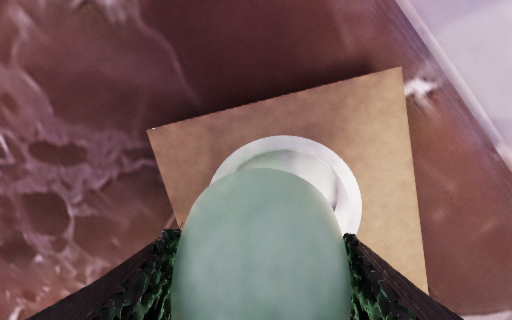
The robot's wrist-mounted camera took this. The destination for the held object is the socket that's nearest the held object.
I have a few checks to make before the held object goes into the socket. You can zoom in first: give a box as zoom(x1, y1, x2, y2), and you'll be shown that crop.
zoom(140, 50, 410, 320)
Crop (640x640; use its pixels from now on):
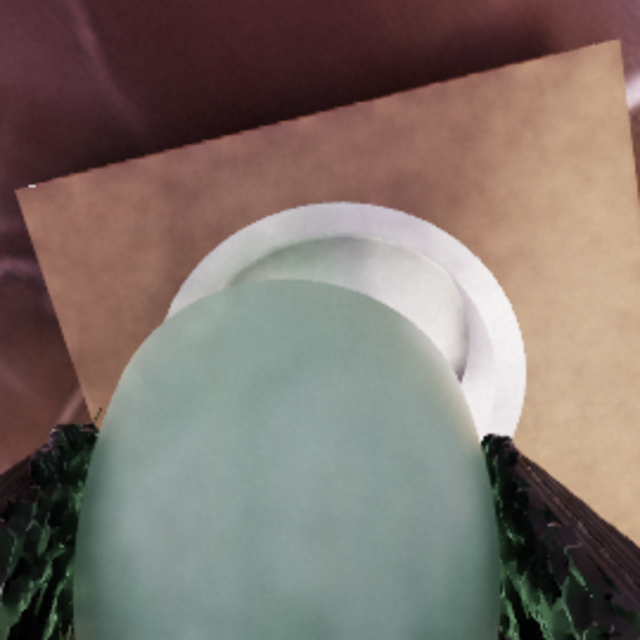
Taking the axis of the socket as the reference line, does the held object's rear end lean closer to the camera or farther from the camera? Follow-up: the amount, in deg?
4° farther
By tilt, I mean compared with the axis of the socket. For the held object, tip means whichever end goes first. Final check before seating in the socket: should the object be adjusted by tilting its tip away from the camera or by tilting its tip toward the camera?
It should be adjusted by tilting its tip 4° away from the camera.
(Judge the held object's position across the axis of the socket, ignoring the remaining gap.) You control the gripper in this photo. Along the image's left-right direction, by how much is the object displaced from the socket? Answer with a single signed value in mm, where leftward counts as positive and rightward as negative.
+9.9 mm
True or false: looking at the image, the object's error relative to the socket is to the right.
False
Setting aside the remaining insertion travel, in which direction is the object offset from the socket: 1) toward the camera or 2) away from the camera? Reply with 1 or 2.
1
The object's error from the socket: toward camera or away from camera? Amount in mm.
Toward camera, 1.6 mm.
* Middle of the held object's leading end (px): [288, 449]
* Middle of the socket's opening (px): [338, 385]
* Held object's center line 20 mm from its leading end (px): [286, 533]
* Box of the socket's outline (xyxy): [183, 233, 495, 522]
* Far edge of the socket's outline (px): [343, 522]
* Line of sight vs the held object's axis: 34°
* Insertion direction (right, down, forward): [0.04, -0.23, 0.97]
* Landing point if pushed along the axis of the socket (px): [290, 380]
